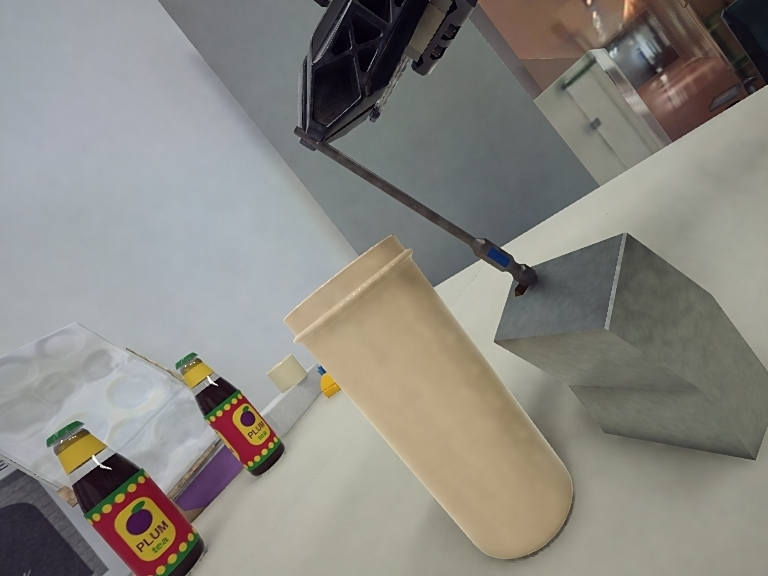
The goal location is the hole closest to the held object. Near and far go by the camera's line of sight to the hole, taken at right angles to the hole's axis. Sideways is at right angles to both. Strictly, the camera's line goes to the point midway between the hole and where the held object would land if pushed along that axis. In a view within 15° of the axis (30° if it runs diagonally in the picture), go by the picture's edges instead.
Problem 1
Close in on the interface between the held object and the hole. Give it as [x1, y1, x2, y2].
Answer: [460, 180, 590, 310]
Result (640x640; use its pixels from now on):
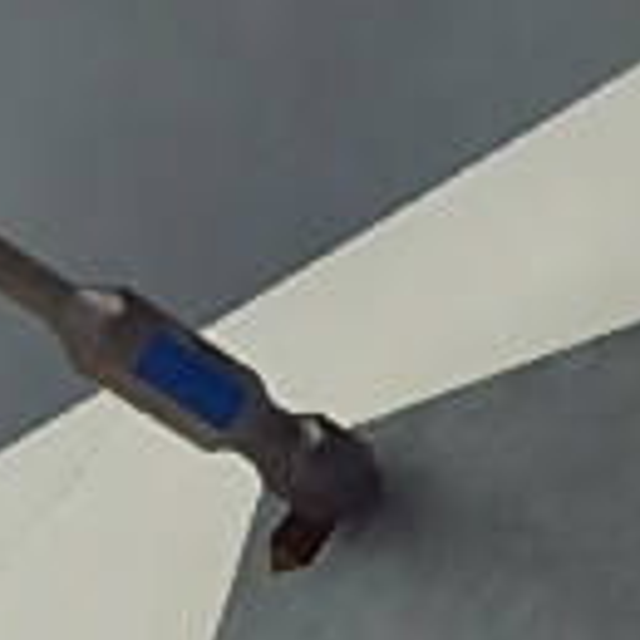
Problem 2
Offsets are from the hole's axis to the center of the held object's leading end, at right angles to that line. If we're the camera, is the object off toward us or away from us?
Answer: toward us
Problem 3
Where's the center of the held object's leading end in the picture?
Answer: (354, 490)
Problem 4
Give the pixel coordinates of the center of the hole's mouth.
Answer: (302, 532)
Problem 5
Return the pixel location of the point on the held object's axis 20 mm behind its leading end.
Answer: (150, 361)
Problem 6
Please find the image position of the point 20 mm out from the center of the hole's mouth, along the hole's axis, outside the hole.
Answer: (103, 407)
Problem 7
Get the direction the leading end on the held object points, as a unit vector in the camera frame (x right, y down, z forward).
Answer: [0.85, 0.48, 0.21]
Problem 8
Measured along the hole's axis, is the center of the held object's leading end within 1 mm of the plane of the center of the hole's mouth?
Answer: Yes
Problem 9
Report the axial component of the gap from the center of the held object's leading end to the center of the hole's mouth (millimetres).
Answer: 0
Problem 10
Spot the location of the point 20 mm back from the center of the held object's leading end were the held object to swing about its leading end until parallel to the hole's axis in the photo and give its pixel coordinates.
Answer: (151, 360)
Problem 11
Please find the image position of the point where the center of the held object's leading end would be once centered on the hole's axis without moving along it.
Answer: (297, 529)
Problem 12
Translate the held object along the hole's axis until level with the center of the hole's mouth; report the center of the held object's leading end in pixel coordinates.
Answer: (359, 493)
